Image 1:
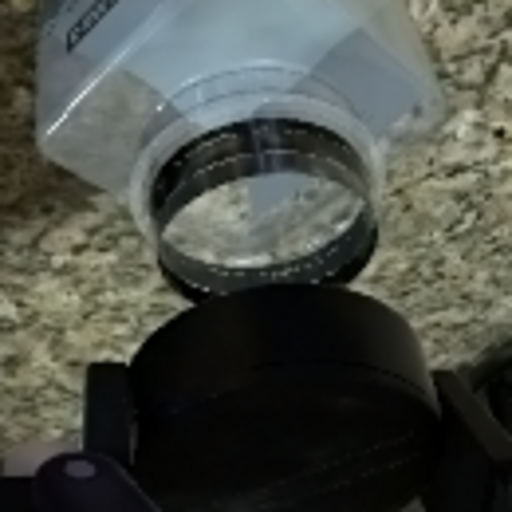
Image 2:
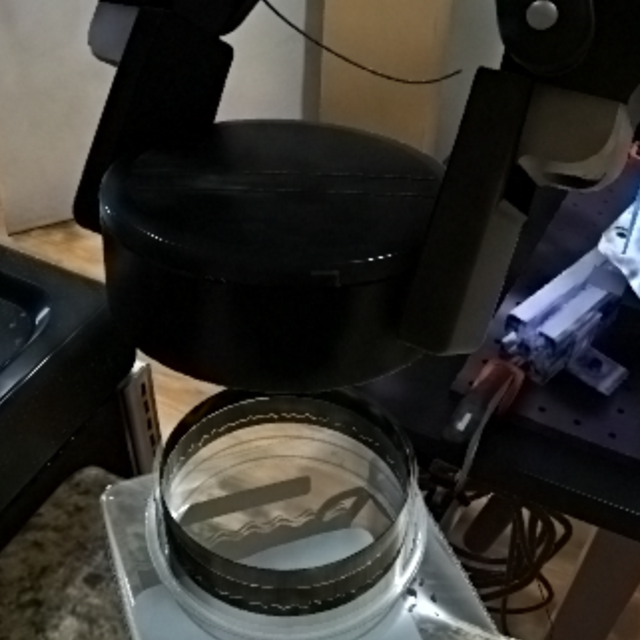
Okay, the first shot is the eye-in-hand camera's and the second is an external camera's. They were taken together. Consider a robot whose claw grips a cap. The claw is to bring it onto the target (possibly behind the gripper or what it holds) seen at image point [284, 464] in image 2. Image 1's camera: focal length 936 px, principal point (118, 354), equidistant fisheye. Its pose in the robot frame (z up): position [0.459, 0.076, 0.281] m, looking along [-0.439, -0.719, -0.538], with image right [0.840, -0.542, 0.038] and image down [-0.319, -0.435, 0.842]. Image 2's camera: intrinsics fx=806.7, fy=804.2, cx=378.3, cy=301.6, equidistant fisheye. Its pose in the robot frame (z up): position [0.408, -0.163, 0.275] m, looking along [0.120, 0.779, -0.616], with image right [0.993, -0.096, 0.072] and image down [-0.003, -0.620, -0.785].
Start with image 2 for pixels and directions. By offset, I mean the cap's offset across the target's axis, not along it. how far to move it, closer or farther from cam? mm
closer, 6.7 mm
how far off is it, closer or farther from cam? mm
farther, 6.7 mm
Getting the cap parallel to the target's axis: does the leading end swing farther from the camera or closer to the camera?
Farther
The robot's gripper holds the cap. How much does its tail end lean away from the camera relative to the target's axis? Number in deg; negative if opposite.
6.4
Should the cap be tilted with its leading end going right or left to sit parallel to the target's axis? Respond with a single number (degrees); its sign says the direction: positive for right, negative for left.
2.2
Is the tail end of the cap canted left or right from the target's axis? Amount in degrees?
2.2° right
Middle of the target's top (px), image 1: (268, 250)
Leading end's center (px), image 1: (275, 385)
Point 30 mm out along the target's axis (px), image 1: (289, 375)
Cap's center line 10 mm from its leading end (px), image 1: (281, 432)
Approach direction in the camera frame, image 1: [-0.04, -0.84, 0.54]
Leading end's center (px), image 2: (280, 288)
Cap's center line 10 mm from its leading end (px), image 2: (282, 232)
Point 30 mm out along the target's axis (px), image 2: (283, 340)
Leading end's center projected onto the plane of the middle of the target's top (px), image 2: (281, 437)
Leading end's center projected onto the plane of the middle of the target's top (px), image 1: (252, 234)
